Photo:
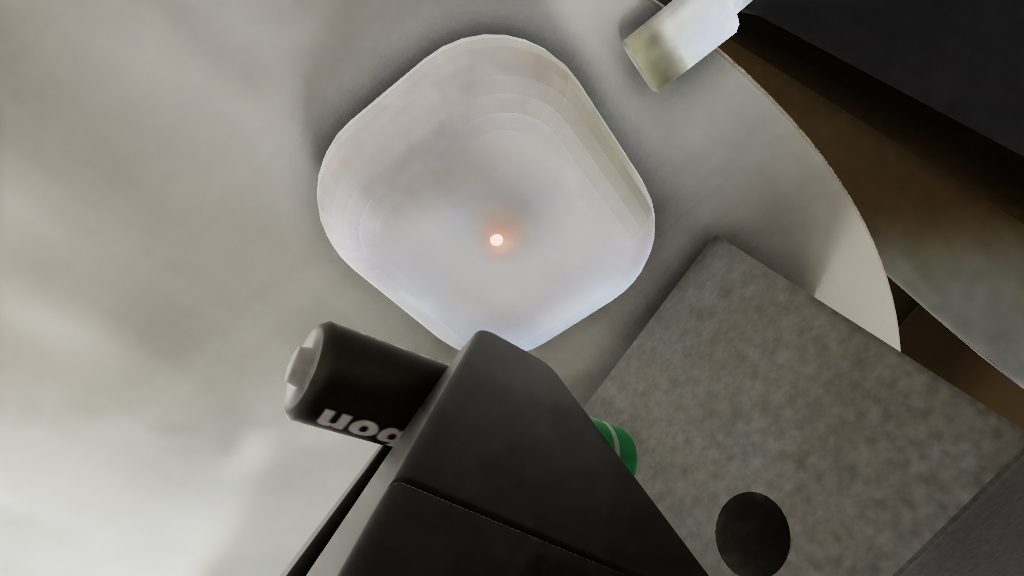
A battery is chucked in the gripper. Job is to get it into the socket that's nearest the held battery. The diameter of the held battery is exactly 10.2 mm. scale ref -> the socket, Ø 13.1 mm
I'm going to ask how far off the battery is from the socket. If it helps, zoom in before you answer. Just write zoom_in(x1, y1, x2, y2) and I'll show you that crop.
zoom_in(540, 256, 860, 576)
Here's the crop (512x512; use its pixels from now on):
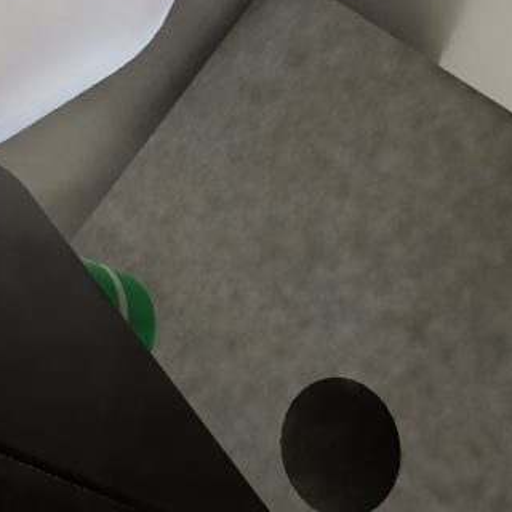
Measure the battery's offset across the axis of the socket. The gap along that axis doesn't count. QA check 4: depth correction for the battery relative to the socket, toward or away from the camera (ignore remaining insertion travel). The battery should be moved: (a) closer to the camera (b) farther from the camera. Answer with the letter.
a
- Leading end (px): (114, 334)
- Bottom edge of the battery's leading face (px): (99, 396)
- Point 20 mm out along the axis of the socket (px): (205, 405)
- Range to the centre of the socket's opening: 10.7 cm
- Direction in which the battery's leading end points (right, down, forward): [0.79, 0.37, 0.49]
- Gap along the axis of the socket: 31.8 mm
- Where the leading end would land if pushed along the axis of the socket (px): (336, 408)
